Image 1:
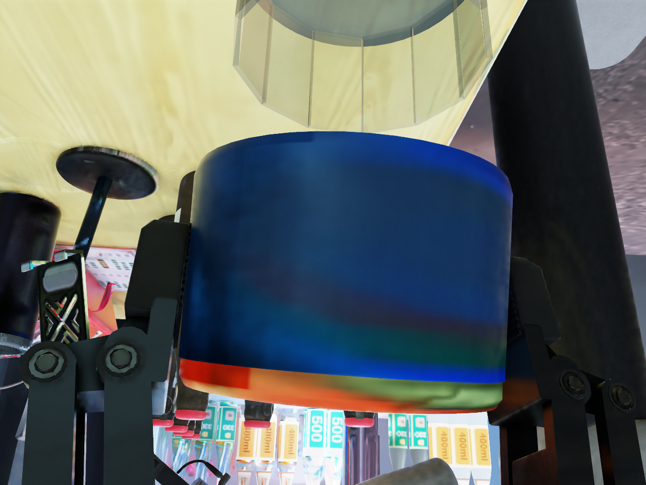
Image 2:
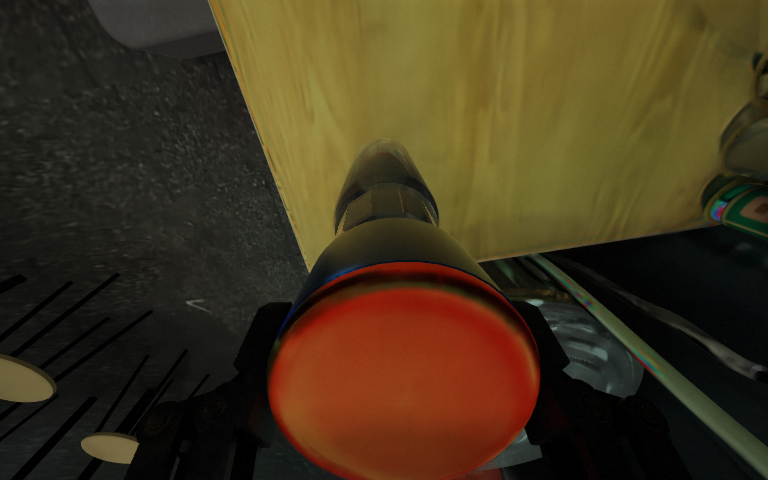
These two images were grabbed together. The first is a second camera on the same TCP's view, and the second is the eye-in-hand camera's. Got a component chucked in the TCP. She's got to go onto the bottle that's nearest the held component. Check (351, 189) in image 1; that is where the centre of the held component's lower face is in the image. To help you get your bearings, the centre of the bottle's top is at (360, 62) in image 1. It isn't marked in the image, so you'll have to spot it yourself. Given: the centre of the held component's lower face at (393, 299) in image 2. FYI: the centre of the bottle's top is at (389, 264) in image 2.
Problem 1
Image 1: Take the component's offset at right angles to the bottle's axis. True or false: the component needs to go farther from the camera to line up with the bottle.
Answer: False
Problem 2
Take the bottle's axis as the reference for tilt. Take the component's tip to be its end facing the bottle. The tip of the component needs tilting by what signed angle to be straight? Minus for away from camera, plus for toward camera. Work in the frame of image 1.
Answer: -12°
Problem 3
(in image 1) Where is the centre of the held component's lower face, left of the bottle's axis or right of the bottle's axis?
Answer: Left
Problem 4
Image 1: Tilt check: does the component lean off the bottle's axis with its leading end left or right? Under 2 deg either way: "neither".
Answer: Right
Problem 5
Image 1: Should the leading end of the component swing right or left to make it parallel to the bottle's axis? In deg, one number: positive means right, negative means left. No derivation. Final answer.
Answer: -3
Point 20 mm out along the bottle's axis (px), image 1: (359, 140)
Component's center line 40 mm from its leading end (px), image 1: (338, 388)
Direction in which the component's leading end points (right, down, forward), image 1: [0.07, -0.98, 0.18]
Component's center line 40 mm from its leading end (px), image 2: (404, 397)
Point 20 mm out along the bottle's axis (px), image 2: (391, 292)
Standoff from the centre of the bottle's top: 29.1 mm
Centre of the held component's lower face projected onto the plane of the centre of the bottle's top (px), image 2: (390, 256)
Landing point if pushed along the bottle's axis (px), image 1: (352, 75)
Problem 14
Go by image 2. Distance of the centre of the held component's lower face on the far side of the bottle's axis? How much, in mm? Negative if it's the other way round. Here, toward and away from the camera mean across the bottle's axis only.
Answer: -4.5
